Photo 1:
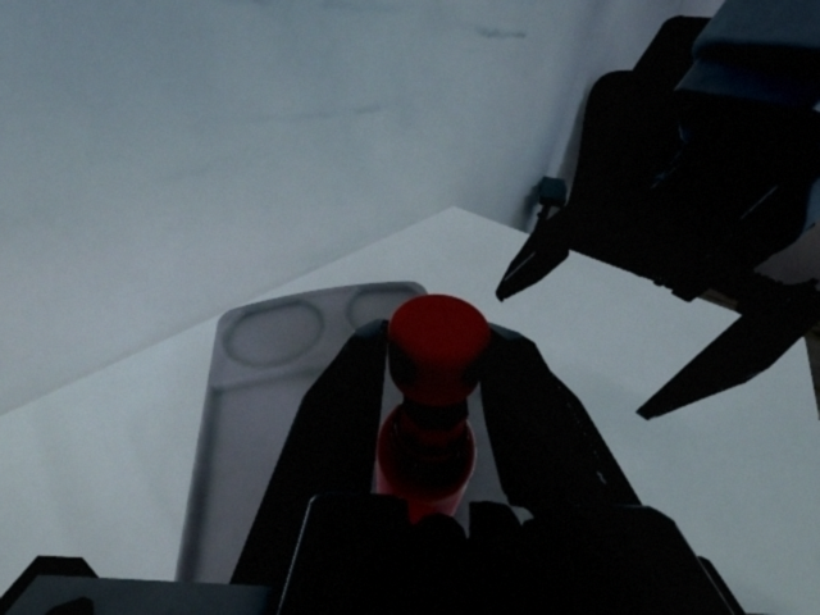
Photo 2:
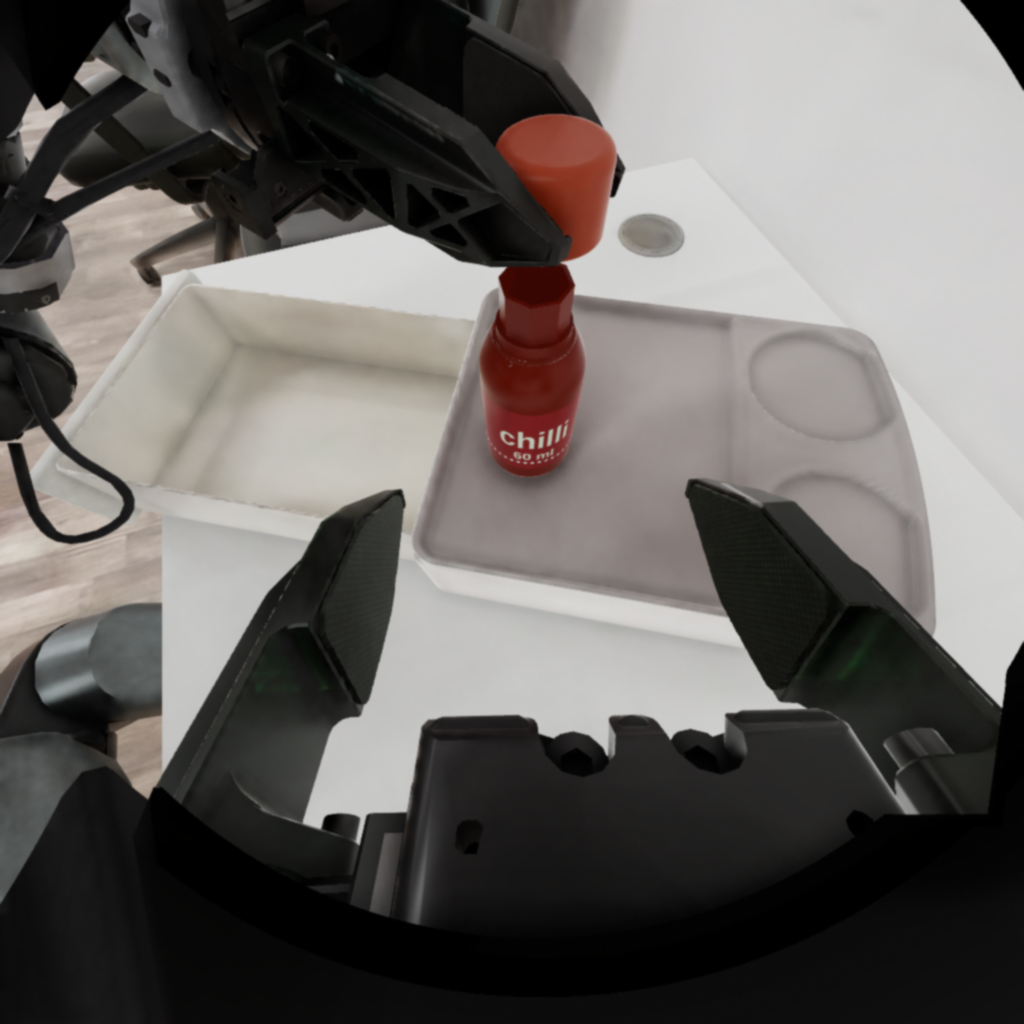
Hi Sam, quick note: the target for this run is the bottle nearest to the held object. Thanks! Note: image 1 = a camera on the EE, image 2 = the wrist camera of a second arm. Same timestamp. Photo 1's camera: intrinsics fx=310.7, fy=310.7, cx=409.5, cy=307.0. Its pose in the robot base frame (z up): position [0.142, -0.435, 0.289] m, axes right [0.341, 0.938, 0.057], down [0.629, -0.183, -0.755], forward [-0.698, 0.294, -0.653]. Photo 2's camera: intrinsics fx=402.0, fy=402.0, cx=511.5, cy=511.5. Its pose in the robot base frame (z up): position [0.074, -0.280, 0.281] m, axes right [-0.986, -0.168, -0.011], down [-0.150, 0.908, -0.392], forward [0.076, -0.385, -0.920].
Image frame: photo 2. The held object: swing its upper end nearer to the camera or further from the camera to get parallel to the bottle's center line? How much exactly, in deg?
Nearer, 1 degree
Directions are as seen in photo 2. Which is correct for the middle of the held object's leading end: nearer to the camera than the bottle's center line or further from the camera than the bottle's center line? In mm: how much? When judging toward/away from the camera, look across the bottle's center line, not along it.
Further, 0.8 mm
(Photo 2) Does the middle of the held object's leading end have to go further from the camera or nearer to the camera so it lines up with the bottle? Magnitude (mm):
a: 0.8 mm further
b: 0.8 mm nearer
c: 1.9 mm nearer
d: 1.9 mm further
b
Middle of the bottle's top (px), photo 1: (435, 399)
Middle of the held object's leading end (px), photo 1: (434, 365)
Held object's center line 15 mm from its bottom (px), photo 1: (438, 335)
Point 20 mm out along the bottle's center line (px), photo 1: (442, 364)
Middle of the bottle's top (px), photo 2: (536, 281)
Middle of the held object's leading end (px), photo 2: (550, 229)
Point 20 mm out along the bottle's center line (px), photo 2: (540, 215)
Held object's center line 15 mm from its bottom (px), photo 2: (554, 166)
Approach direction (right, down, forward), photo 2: [0.01, 0.39, 0.92]
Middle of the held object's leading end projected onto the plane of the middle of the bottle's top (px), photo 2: (546, 280)
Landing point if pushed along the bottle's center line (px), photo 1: (429, 393)
